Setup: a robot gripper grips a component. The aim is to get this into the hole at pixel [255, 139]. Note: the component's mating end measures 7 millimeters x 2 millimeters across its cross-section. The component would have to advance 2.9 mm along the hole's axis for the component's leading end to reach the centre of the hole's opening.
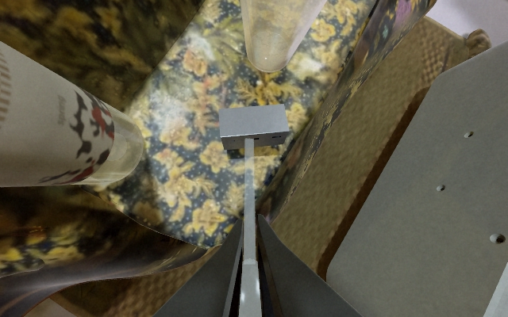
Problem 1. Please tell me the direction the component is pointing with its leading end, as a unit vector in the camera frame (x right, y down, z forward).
[-0.02, -0.88, 0.48]
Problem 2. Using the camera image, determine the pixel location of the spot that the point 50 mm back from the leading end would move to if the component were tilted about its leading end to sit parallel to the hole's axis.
(257, 204)
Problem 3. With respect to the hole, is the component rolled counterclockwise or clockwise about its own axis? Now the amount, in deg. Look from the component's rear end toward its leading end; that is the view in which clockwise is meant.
Can't tell exactly from this view: somewhere between 17.0 deg clockwise and 35.0 deg counterclockwise. A closer look or another angle would help.
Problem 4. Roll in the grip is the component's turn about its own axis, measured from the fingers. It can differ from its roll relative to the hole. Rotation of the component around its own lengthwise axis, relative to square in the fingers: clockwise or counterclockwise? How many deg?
Hard to tell from this view: probably between 29.0 deg clockwise and 22.0 deg counterclockwise. I'd look again from closer, or from another side.
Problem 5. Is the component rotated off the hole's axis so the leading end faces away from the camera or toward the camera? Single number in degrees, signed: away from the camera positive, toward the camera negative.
9.2
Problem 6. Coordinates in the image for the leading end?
(249, 138)
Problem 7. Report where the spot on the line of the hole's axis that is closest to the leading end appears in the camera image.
(255, 142)
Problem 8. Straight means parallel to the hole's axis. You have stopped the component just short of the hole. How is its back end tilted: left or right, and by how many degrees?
Left, 5.5°
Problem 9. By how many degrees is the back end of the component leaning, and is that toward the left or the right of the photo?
5.5°, toward the left.
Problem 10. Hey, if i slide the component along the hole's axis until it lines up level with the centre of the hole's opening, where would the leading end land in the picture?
(248, 135)
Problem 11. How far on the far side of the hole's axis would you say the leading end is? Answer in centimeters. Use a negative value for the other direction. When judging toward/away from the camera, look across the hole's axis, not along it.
-0.8
